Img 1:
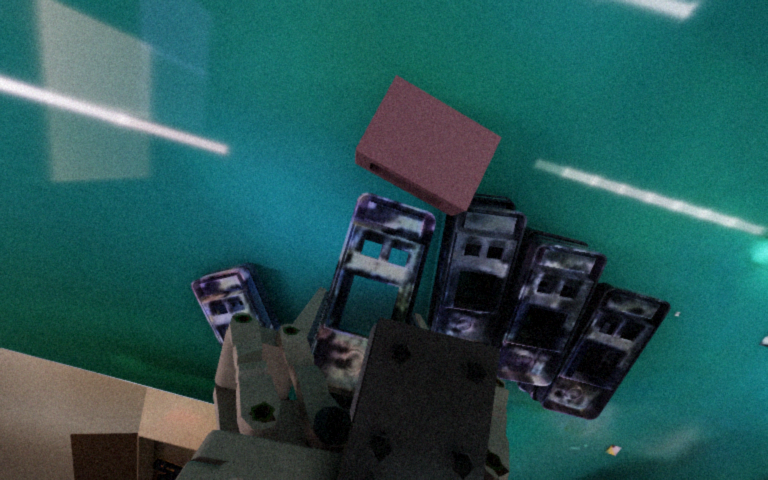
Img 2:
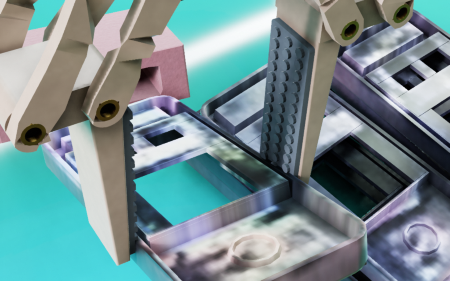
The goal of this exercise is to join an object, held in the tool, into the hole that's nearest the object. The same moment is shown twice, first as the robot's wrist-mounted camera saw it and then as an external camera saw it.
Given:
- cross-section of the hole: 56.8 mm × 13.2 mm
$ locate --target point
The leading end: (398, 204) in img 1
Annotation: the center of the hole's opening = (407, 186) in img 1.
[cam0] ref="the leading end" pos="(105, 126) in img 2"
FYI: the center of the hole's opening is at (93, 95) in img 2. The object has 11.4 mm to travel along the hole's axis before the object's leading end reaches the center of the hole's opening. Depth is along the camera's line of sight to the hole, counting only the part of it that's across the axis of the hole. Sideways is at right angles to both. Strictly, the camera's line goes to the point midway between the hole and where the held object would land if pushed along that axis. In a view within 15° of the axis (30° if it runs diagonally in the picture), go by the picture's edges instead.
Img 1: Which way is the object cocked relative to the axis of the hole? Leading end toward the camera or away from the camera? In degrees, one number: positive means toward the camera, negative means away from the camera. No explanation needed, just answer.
-1

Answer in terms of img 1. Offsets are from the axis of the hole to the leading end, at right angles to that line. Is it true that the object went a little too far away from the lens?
Yes

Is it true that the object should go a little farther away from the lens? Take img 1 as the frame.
No

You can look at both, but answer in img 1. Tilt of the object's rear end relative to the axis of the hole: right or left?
Right

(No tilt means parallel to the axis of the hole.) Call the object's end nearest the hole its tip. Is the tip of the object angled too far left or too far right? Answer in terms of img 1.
Too far left

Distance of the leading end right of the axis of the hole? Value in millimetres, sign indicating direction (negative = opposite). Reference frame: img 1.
0

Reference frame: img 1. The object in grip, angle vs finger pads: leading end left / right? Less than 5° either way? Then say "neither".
neither
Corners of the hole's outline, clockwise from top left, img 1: (370, 162), (447, 204), (440, 208), (369, 169)
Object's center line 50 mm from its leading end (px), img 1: (378, 273)
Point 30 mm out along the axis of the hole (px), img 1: (387, 225)
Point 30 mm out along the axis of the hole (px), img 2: (110, 126)
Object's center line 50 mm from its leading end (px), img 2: (162, 174)
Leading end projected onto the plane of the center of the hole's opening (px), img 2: (98, 115)
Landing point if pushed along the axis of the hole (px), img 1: (405, 190)

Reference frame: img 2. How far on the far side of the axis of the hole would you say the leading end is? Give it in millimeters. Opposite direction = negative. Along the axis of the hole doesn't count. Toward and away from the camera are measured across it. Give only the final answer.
9

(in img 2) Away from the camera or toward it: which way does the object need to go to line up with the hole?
toward

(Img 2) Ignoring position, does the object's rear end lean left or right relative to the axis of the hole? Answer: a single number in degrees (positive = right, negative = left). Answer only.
11

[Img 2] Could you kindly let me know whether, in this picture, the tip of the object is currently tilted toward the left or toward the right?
The tip is tilted toward the left.
